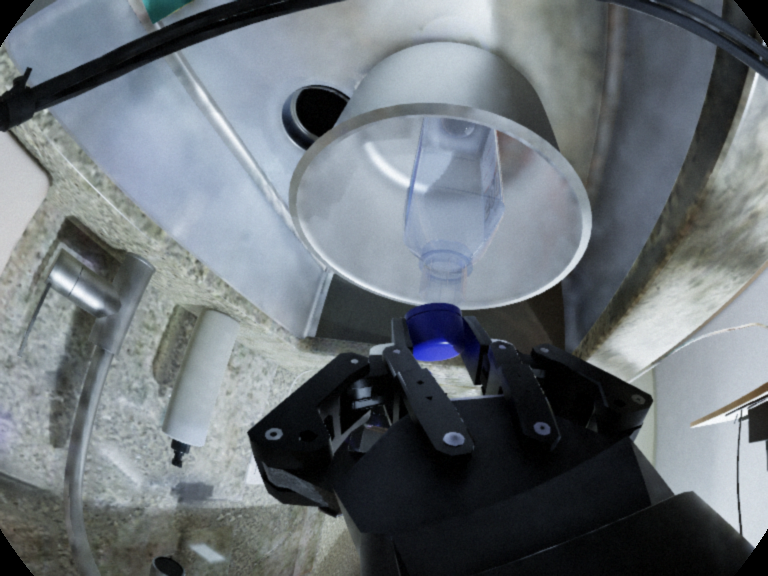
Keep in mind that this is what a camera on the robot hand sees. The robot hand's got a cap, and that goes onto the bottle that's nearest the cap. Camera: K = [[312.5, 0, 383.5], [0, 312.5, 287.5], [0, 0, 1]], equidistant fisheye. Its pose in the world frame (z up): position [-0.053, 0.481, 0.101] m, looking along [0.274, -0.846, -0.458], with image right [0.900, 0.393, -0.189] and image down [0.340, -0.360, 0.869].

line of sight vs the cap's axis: 64.9°
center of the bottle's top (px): (442, 297)
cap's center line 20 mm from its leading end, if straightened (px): (428, 350)
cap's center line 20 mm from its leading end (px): (436, 350)

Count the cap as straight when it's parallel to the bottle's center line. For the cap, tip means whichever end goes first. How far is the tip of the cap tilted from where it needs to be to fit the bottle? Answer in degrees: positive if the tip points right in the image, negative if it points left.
-12.6°

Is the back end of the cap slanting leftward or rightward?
It slants rightward.

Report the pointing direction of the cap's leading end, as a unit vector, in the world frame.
[-0.17, -0.14, -0.98]

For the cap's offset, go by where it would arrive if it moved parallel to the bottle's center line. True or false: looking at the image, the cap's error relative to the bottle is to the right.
False

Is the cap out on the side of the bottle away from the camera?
Yes

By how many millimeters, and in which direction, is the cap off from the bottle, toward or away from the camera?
5.1 mm away from the camera
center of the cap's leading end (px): (433, 316)
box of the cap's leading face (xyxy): [404, 302, 461, 327]

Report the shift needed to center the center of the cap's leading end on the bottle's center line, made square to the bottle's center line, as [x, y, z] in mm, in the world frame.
[0.8, 6.3, 0.0]

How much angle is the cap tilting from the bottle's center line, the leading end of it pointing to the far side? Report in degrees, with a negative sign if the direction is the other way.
1.9

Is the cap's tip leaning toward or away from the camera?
It's leaning away from the camera.

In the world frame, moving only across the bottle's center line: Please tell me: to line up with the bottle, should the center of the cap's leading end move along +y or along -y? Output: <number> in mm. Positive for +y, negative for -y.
6.3

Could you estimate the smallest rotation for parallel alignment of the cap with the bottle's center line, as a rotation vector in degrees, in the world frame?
[8, -10, 0]
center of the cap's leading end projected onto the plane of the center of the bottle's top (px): (435, 301)
